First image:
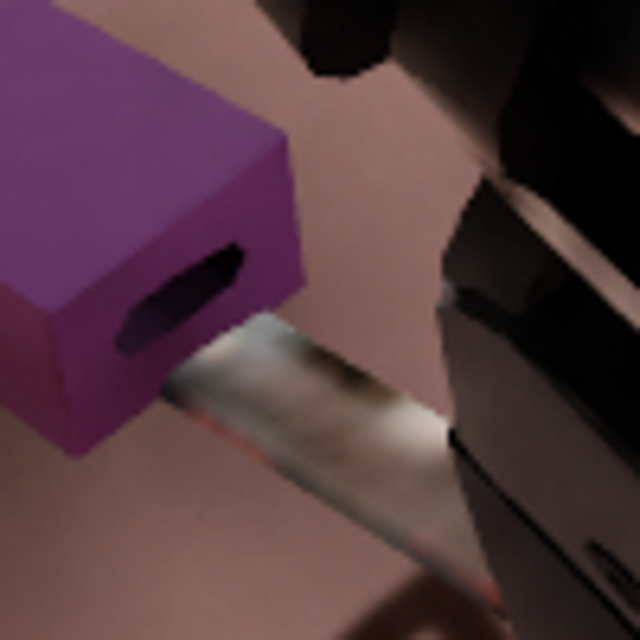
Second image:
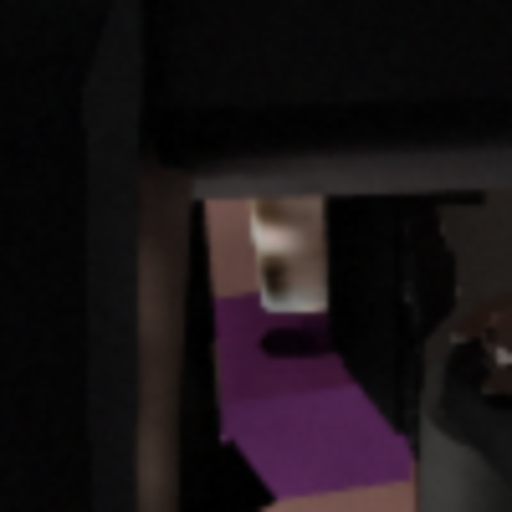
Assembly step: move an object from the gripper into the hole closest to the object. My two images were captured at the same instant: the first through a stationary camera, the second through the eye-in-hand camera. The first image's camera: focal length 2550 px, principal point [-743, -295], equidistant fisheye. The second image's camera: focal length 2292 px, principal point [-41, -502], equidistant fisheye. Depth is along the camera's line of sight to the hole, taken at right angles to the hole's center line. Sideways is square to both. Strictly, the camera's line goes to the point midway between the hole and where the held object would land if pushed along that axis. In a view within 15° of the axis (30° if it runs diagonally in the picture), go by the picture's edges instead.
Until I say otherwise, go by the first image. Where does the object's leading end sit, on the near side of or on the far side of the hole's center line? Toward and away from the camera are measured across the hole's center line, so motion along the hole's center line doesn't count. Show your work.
The first image: leading end at [213, 353], hole at [180, 298]
The second image: leading end at [309, 302], hole at [312, 339]
Let g be the gap along the axis, d the offset away from the first image's camera, and s the offset downward in the first image
s ≈ 1.5 mm
In the first image it looks 3.2 mm out along the axis: 0.81 g + 0.59 d = 3.2
In the second image it looks -0.2 mm across the axis (right is positive): -0.62 d + 0.78 s = -0.2
Solving: g = 2.3 mm, d = 2.2 mm
Final answer: far side
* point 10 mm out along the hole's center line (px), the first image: [307, 380]
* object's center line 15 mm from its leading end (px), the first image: [408, 482]
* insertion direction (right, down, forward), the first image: [-0.41, -0.27, 0.87]
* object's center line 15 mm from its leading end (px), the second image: [304, 218]
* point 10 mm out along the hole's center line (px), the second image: [310, 287]
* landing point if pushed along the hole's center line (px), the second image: [310, 314]
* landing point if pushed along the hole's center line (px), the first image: [184, 334]
